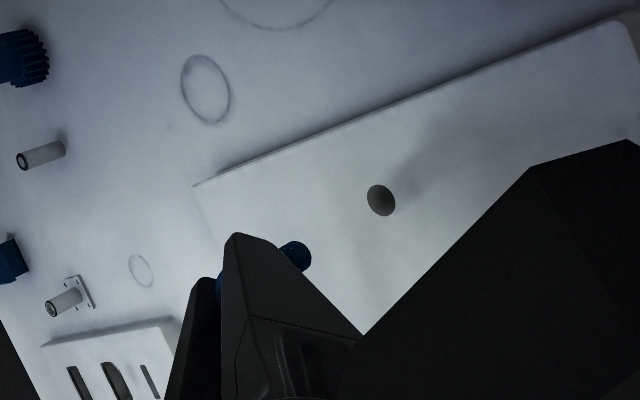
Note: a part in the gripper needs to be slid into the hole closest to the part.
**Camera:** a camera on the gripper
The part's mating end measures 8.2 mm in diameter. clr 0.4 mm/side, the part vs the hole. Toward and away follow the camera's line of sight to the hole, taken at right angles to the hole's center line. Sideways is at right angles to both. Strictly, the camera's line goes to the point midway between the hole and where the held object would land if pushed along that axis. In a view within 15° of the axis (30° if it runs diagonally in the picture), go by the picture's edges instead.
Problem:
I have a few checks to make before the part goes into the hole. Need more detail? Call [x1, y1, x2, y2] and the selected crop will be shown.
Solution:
[230, 150, 390, 310]
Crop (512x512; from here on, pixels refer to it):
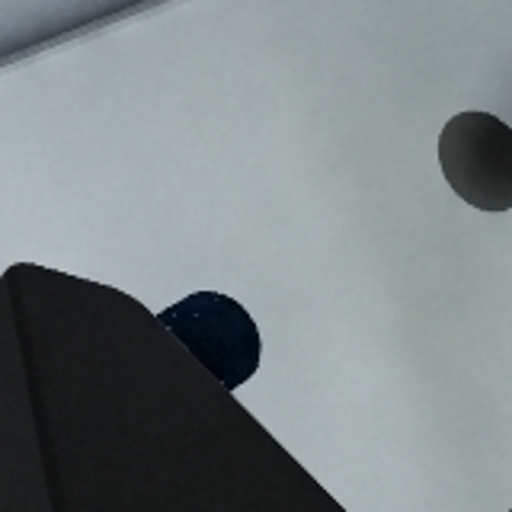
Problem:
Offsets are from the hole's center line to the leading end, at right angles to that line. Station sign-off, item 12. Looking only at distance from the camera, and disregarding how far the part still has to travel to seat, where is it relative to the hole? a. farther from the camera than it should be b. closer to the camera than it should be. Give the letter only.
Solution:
a
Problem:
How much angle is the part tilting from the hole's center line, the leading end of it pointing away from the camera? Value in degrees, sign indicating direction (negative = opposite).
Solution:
+14
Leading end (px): (215, 339)
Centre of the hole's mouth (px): (482, 162)
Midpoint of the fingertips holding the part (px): (13, 370)
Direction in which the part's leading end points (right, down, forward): [0.44, -0.23, 0.87]
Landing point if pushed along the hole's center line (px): (412, 210)
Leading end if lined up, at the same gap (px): (286, 290)
